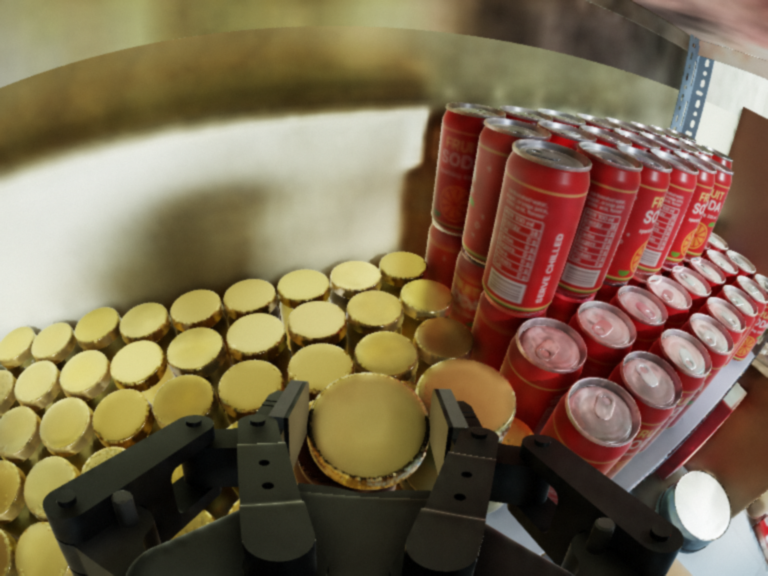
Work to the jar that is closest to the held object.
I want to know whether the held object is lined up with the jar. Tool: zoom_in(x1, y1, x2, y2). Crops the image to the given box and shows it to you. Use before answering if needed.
zoom_in(270, 300, 520, 550)
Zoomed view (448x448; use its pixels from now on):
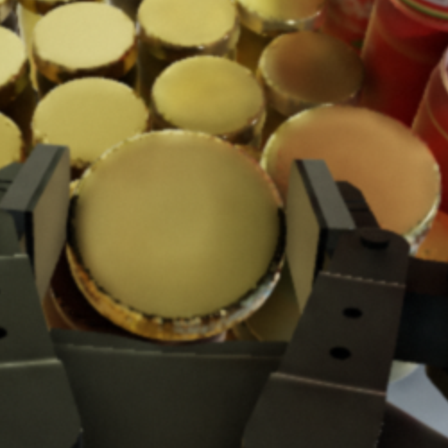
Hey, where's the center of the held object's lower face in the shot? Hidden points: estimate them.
[175, 238]
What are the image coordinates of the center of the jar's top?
[133, 247]
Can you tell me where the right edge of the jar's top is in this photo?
[224, 247]
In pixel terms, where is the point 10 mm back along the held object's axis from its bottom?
[176, 220]
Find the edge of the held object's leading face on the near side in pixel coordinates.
[178, 342]
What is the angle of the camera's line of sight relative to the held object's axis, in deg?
24.3
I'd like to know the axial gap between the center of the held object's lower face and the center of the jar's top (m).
0.0046
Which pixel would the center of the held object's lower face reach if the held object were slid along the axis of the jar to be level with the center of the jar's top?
[175, 248]
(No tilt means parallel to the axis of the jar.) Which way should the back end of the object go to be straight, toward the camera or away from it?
Away from the camera, by 7.3°.
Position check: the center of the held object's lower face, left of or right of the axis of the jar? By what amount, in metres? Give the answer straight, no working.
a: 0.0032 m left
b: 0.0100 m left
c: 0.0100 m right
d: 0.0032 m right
c
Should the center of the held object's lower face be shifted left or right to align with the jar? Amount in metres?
0.0100 m left
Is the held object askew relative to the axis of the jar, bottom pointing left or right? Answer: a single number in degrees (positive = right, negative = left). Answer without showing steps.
0.2
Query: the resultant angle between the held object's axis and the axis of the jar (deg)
7.3
